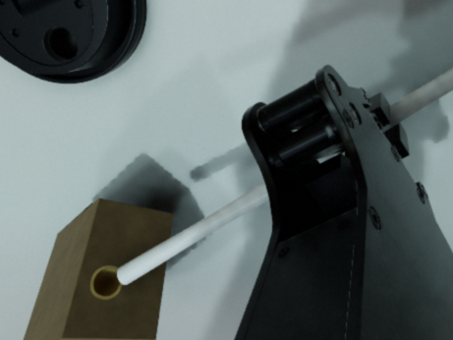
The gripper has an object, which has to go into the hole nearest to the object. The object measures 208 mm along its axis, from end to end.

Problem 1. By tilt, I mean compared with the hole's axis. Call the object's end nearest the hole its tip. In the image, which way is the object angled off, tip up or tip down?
Tip down
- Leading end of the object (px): (123, 275)
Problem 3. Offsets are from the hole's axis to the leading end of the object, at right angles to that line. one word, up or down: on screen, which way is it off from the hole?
down
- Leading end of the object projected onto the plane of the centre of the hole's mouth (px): (107, 286)
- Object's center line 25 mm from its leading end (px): (173, 246)
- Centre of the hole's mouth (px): (107, 281)
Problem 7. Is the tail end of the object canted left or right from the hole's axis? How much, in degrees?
17 degrees right
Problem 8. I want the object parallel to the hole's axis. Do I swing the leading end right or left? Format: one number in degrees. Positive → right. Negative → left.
17
